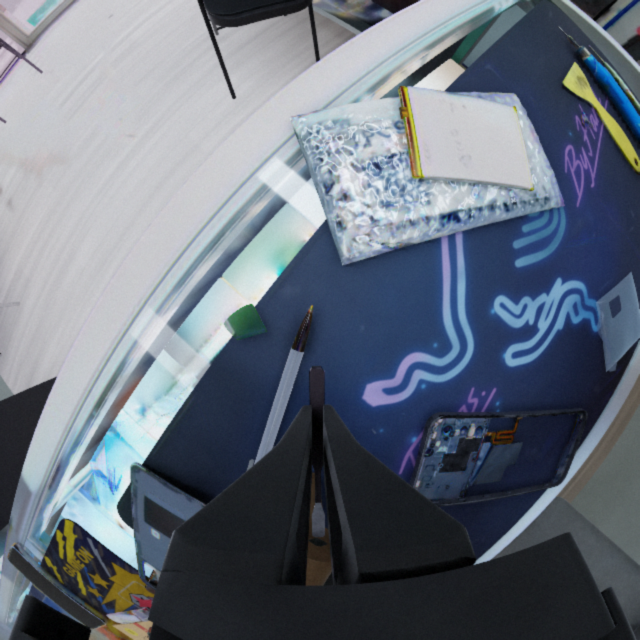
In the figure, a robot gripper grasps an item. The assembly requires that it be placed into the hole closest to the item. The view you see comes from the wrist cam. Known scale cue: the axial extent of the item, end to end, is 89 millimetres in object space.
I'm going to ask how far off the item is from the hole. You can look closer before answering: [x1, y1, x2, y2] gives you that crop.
[270, 490, 370, 590]
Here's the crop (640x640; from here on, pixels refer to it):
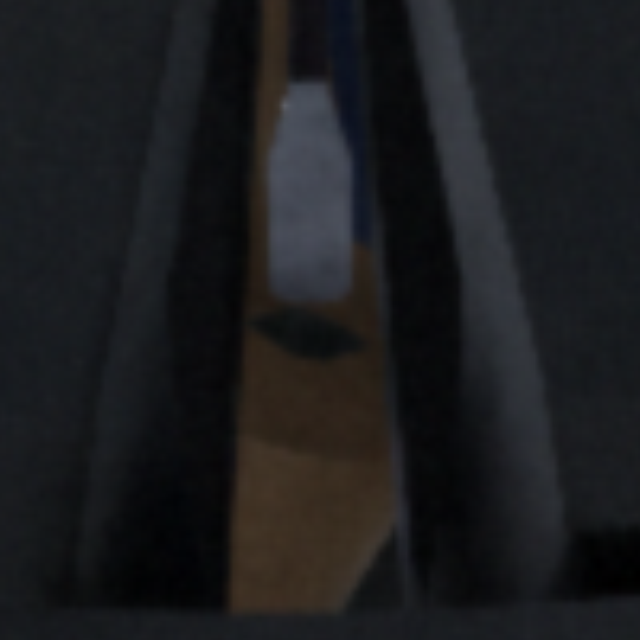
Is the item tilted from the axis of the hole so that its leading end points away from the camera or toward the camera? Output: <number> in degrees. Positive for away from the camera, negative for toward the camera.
10
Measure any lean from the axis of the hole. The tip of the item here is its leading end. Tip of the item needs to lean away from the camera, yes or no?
No
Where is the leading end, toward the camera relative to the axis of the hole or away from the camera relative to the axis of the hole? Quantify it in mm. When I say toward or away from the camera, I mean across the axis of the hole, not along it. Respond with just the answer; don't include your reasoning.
1.9 mm away
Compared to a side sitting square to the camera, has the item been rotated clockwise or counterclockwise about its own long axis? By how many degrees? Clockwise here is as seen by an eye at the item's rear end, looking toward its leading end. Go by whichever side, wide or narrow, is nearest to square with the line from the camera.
Can't tell exactly from this view: probably between 21° clockwise and 7° counterclockwise. I'd look again from closer, or from another side.
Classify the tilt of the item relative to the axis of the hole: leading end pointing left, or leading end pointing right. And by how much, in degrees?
16° right
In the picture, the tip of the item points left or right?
right
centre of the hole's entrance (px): [307, 334]
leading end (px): [311, 300]
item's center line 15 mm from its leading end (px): [309, 173]
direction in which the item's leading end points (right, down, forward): [0.00, 0.98, 0.17]
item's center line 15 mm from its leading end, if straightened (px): [375, 169]
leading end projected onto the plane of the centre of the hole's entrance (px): [303, 315]
